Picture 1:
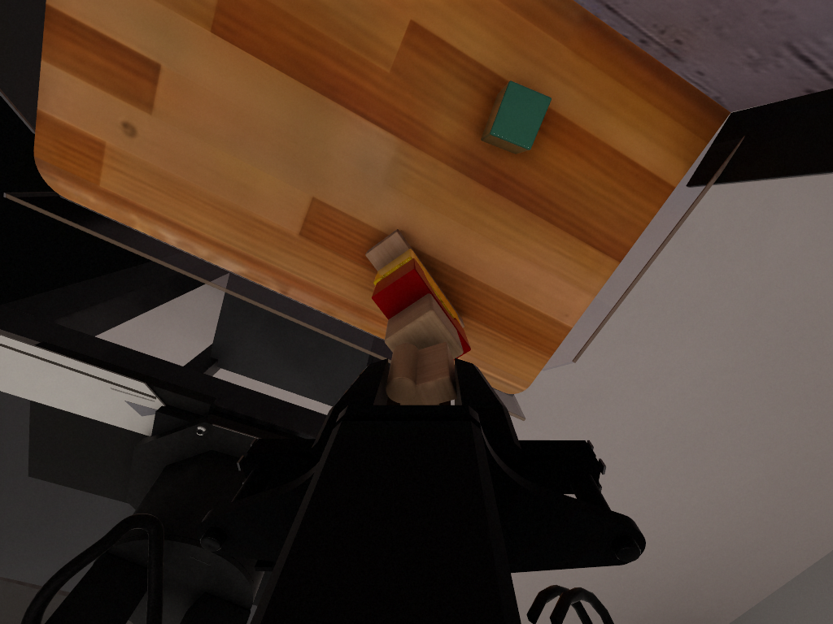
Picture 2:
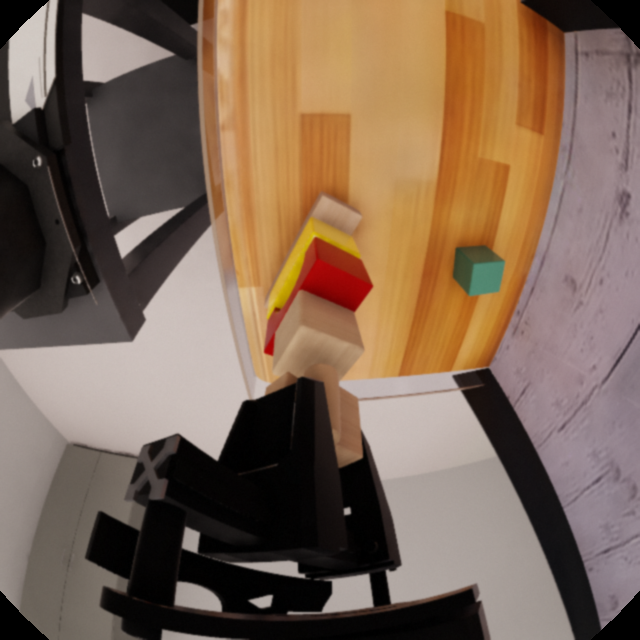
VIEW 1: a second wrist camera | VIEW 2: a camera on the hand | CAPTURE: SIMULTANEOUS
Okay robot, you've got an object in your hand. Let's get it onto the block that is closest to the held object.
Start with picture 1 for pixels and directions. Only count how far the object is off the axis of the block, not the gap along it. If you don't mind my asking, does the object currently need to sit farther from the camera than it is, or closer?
closer
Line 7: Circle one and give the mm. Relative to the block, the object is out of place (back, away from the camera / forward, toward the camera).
Back, away from the camera, 2 mm
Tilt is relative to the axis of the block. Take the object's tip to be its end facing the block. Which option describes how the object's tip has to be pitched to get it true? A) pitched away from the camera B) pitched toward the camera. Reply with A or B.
A
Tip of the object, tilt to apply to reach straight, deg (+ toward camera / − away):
-4°
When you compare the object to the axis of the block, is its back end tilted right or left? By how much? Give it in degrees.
3° left
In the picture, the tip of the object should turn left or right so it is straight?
left
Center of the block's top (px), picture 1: (424, 348)
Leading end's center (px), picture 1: (422, 367)
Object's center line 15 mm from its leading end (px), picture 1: (421, 388)
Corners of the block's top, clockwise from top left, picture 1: (382, 342), (432, 309), (464, 354), (416, 383)
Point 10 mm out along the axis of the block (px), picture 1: (424, 358)
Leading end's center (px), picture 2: (312, 392)
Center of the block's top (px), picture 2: (317, 364)
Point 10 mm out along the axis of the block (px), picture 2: (318, 382)
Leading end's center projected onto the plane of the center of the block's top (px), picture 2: (311, 364)
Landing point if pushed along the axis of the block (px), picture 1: (421, 352)
